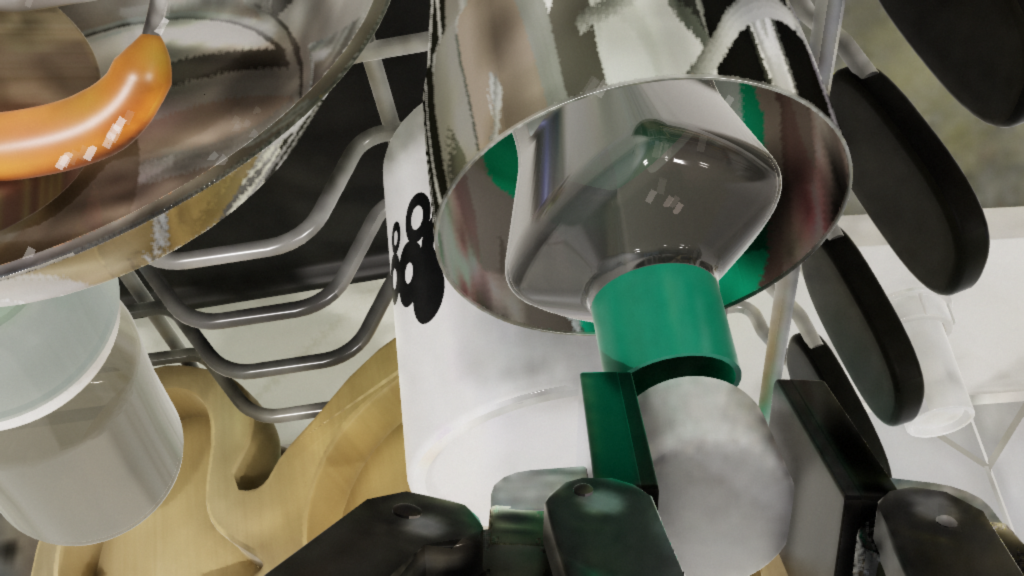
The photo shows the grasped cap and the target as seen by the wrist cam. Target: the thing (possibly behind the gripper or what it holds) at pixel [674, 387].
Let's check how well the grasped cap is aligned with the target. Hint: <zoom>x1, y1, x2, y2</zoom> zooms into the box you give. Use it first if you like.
<zoom>540, 236, 880, 576</zoom>
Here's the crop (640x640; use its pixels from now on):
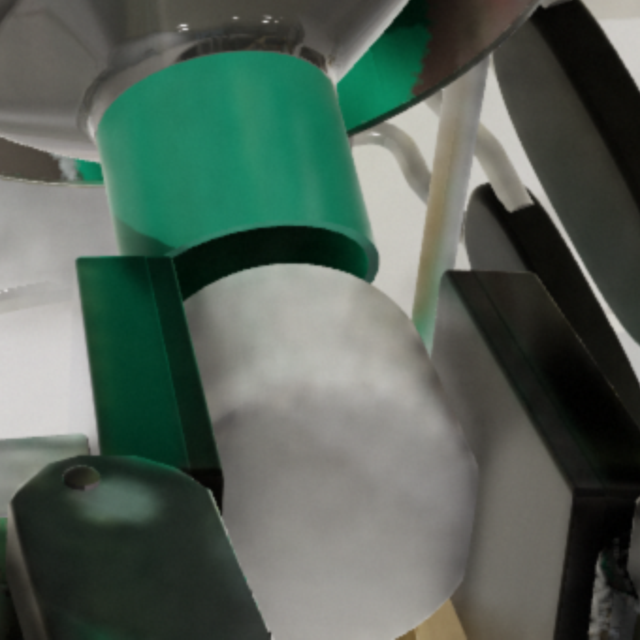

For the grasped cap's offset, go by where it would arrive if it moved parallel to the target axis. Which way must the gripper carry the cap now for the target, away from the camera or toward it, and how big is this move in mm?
Toward the camera, 2 mm.

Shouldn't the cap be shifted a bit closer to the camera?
Yes

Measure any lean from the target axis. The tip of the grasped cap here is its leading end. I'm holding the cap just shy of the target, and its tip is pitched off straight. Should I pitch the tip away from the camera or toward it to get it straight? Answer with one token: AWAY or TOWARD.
TOWARD
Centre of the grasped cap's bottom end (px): (281, 397)
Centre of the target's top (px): (253, 286)
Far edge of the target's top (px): (265, 341)
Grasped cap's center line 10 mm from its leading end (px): (303, 465)
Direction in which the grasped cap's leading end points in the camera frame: [-0.02, -0.38, 0.93]
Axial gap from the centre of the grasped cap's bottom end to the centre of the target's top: 9 mm
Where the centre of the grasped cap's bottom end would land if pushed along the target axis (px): (258, 294)
